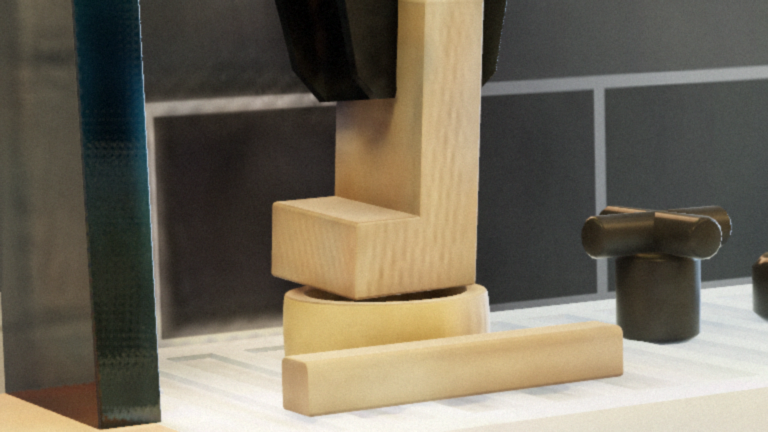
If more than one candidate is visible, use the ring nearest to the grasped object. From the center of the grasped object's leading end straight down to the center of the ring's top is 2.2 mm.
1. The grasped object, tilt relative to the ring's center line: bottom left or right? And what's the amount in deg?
Left, 3°
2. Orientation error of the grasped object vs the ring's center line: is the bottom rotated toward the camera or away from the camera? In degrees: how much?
Away, 4°
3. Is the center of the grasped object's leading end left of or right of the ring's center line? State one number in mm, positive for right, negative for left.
-2.5
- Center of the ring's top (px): (385, 292)
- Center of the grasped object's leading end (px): (372, 280)
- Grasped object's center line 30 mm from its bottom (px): (376, 129)
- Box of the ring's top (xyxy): [283, 279, 488, 307]
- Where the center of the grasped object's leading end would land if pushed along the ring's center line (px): (373, 291)
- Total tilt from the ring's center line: 5°
